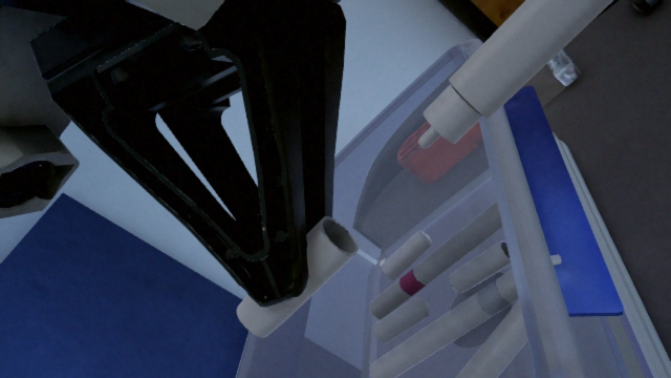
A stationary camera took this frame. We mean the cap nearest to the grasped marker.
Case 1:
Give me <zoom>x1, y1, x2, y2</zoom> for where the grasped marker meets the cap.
<zoom>240, 0, 610, 370</zoom>
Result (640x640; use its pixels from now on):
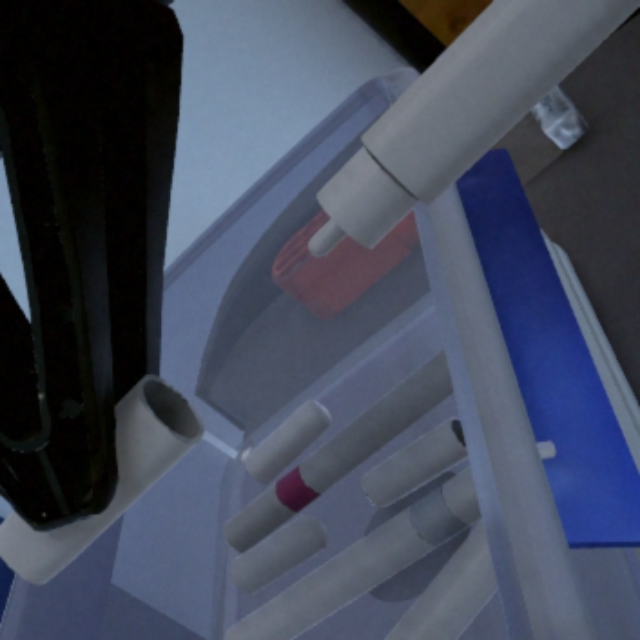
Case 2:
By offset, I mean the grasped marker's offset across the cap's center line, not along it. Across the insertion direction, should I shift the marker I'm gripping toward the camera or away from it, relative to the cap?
I should shift it away from the camera.
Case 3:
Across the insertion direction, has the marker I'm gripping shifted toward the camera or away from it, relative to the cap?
It has shifted toward the camera.
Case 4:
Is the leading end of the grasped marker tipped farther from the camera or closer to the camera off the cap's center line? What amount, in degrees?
Farther, 1 deg
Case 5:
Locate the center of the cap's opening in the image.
(171, 408)
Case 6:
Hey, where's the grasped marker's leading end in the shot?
(311, 253)
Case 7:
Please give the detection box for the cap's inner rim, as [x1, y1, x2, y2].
[142, 380, 198, 437]
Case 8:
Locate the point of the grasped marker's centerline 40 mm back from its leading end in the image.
(545, 22)
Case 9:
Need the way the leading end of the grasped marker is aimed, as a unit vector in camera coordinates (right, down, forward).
[-0.64, 0.66, 0.39]
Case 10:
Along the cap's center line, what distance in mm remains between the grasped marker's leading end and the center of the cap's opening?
31.8 mm
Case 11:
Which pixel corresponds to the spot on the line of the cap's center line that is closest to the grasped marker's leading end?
(322, 261)
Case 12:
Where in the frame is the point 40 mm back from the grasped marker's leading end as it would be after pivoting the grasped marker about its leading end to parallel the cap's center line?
(545, 22)
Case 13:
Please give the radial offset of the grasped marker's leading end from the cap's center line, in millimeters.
2.2 mm
